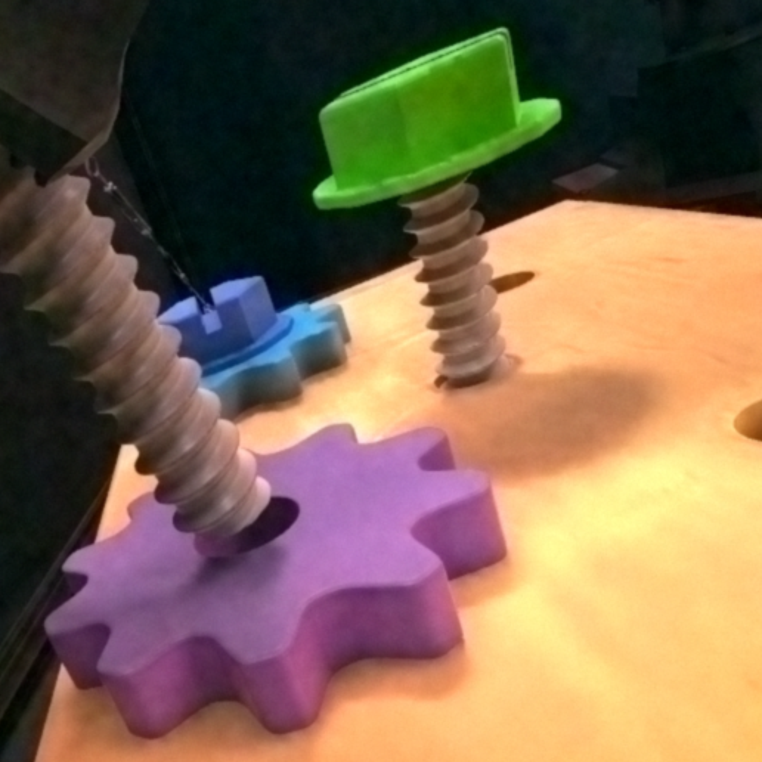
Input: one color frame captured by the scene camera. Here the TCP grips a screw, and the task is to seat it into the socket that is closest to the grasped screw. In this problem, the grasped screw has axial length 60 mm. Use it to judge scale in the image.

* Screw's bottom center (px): [228, 510]
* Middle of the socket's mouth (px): [244, 524]
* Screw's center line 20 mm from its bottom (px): [133, 362]
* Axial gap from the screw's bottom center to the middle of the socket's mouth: 0.0049 m
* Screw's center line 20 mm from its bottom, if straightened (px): [159, 344]
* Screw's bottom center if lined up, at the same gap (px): [230, 489]

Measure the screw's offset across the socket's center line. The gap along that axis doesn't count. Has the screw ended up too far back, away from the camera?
No

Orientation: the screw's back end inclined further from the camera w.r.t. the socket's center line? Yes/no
No

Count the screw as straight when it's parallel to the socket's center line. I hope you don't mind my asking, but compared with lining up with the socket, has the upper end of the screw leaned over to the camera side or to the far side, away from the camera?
Camera side

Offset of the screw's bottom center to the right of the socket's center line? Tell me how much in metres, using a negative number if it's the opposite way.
-0.0011
